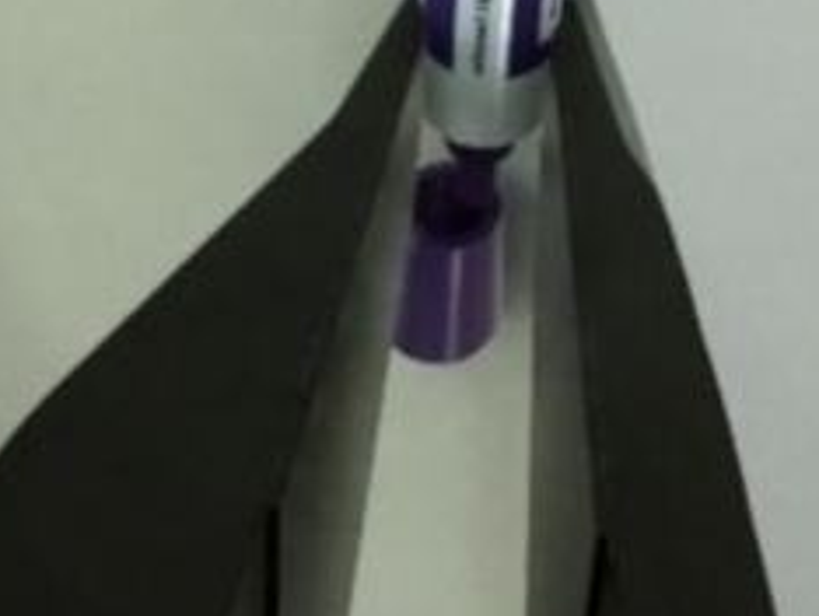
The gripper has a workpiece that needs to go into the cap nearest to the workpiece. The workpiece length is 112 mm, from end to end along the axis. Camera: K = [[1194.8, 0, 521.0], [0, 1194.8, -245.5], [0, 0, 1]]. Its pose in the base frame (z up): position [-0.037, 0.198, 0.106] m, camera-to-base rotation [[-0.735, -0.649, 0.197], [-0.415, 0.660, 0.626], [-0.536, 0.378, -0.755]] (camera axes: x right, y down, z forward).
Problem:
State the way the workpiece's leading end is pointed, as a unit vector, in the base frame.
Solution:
[-0.41, 0.91, 0.00]
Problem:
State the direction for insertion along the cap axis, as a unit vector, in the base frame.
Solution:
[-0.40, 0.91, 0.01]
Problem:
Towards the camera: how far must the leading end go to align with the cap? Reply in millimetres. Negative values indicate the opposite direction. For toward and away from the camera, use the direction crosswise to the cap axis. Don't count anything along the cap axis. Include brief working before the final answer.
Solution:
Leading end at (474, 203), cap at (447, 202)
Gap along the axis ≈ 7.4 mm
Pushed straight in, it lands at (470, 240)
Its miss has a component of 35.4 px nearer to the camera
Scale that way ≈ 6.02 px/mm
Offset = 35.4 / 6.02 = 5.9 mm
Answer: -5.9
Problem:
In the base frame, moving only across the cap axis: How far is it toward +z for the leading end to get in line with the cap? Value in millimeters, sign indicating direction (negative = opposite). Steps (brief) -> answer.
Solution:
Move to the right ≈ -3.7 mm, along [-0.79, -0.34, -0.51]
Move further from the camera ≈ 5.9 mm, along [0.46, 0.21, -0.86]
z: -3.7 × -0.51 + 5.9 × -0.86 = -3.2 mm
Answer: -3.2
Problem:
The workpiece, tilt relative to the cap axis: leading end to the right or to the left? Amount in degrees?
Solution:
1° right
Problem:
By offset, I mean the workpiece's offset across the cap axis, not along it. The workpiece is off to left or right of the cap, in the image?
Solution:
Right
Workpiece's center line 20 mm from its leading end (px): (483, 92)
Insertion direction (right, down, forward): [-0.09, 0.87, 0.49]
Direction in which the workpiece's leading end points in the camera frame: [-0.07, 0.87, 0.49]
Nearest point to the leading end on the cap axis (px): (450, 165)
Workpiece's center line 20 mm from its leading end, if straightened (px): (485, 92)
